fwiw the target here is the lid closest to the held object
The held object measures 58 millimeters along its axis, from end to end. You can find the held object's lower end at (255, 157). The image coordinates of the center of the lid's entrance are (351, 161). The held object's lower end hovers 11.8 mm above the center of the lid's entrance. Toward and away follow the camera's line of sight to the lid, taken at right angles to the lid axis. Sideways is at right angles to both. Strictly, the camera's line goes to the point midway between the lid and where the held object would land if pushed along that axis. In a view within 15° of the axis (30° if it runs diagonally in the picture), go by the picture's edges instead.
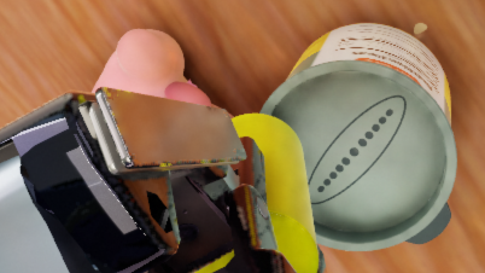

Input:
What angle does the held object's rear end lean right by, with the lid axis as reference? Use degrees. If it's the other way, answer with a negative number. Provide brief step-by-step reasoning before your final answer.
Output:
Leading end at (255, 157)
10 mm back along its center line: (255, 171)
If it were straight, that would be at (247, 170)
The difference has a component of 7.8 px right
At about 3.41 px/mm, that's 7.8 / 3.41 = 2.3 mm
Its rear end leans asin(2.3 / 10) = 13° that way, so its leading end points left
Final answer: 13
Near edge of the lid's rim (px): (389, 79)
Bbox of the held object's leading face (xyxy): [206, 112, 303, 199]
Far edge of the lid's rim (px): (317, 235)
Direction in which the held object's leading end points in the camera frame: [-0.08, -0.42, 0.90]
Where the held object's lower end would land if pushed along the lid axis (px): (263, 142)
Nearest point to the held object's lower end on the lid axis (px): (346, 177)
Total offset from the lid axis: 28.7 mm
